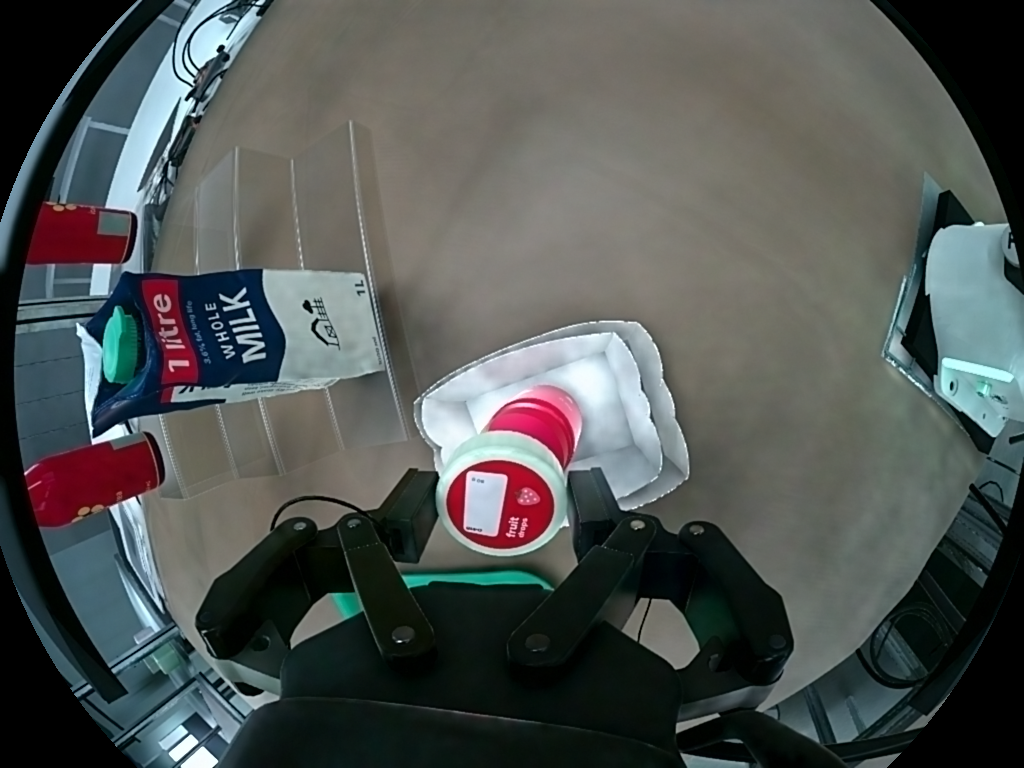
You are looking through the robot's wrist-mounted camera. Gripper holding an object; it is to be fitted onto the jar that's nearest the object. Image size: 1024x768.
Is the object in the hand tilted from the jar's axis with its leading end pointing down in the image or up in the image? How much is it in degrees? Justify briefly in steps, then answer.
Leading end at x=503, y=486
10 mm back along its center line: x=501, y=498
If it were straight, that would be at x=496, y=495
The difference has a component of 2.1 px down in the image
At about 2.08 px/mm, that's 2.1 / 2.08 = 1.0 mm
Its back end leans asin(1.0 / 10) = 6° that way, so its leading end points up in the image
So: up, 6°
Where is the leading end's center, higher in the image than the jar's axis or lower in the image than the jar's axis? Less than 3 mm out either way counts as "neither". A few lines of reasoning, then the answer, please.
Leading end at x=503, y=486, jar at x=517, y=458
Gap along the axis ≈ 26.2 mm
Pushed straight on, it lands at x=517, y=466
Its miss has a component of 8.1 px down in the image
Scale that way ≈ 1.81 px/mm
Offset = 8.1 / 1.81 = 4.5 mm
So: lower
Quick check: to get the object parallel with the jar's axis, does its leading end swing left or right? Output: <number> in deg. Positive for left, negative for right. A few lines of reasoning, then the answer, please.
Leading end at x=503, y=486
10 mm back along its center line: x=501, y=498
If it were straight, that would be at x=496, y=495
The difference has a component of 4.9 px right
At about 2.27 px/mm, that's 4.9 / 2.27 = 2.2 mm
Its back end leans asin(2.2 / 10) = 13° that way, so its leading end points left
So: -13
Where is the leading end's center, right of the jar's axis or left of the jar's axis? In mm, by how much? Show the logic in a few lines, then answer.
Leading end at x=503, y=486, jar at x=517, y=458
Gap along the axis ≈ 26.2 mm
Pushed straight on, it lands at x=517, y=466
Its miss has a component of 0.6 px left
Scale that way ≈ 1.9 px/mm
Offset = 0.6 / 1.9 = 0.3 mm
So: left, 0.3 mm
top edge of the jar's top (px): x=518, y=412
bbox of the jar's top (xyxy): [474, 413, 564, 499]
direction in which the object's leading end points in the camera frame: [0.04, -0.25, 0.97]
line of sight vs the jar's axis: 24°
